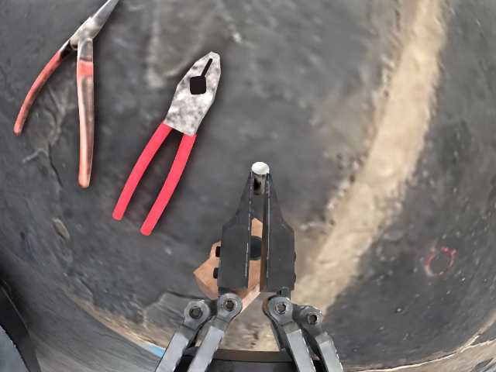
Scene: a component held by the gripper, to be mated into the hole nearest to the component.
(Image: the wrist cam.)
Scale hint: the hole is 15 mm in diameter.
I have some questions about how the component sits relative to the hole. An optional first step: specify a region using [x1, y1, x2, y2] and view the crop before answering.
[180, 140, 330, 290]
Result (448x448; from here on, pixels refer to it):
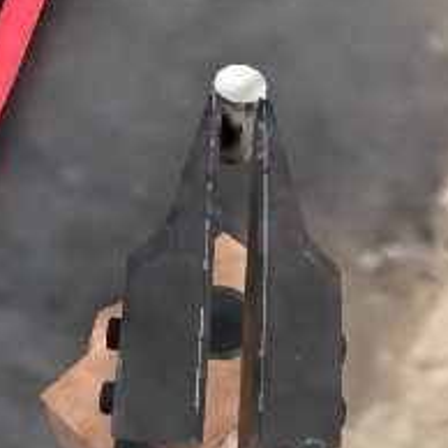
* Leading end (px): (232, 146)
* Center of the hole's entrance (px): (219, 322)
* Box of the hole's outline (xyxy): [185, 292, 253, 353]
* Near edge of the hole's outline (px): (215, 353)
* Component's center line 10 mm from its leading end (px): (236, 112)
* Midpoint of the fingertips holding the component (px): (238, 94)
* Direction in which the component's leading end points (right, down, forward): [-0.05, 0.63, 0.78]
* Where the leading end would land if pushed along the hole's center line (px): (221, 243)

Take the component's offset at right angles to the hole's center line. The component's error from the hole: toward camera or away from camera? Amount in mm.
Away from camera, 20.5 mm.
